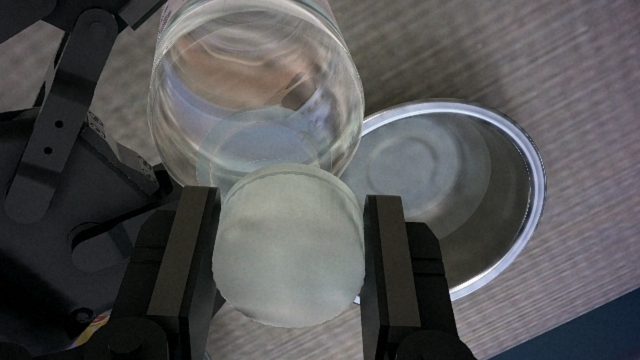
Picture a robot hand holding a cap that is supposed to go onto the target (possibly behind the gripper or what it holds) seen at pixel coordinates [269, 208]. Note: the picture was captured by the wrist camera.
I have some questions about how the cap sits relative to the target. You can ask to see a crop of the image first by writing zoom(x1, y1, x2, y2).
zoom(130, 30, 430, 330)
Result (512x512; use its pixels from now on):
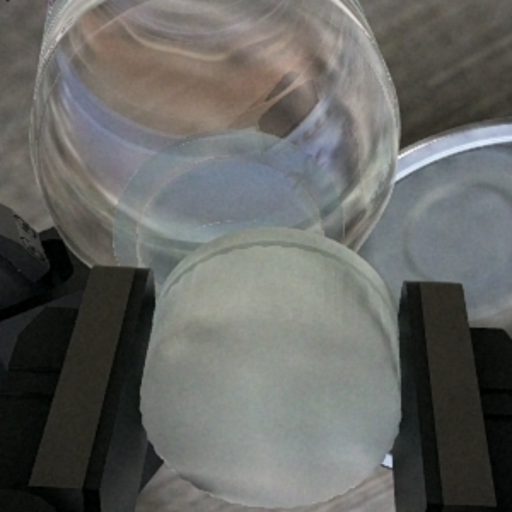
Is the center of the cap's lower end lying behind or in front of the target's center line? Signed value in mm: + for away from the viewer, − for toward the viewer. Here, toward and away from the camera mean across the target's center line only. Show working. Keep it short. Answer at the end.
Leading end at [275, 332], target at [238, 304]
Gap along the axis ≈ 3.5 mm
Pushed straight on, it lands at [273, 316]
Its miss has a component of 16.6 px away from the viewer
Scale that way ≈ 6.45 px/mm
Offset = 16.6 / 6.45 = 2.6 mm
Answer: +2.6
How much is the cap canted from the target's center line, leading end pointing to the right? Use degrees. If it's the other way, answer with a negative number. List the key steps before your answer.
Leading end at [275, 332]
10 mm back along its center line: [271, 383]
If it were straight, that would be at [284, 383]
The difference has a component of 13.2 px to the left
At about 8.55 px/mm, that's 13.2 / 8.55 = 1.5 mm
Its rear end leans asin(1.5 / 10) = 9° that way, so its leading end points to the right
Answer: +9
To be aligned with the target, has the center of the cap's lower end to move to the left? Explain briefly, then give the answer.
Leading end at [275, 332], target at [238, 304]
Gap along the axis ≈ 3.5 mm
Pushed straight on, it lands at [273, 316]
Its miss has a component of 32.0 px to the right
Scale that way ≈ 7.97 px/mm
Offset = 32.0 / 7.97 = 4.0 mm
Answer: yes
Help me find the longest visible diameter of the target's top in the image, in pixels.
201 px
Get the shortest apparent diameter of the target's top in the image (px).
162 px
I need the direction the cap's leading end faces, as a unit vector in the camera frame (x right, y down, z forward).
[0.02, -0.54, 0.84]
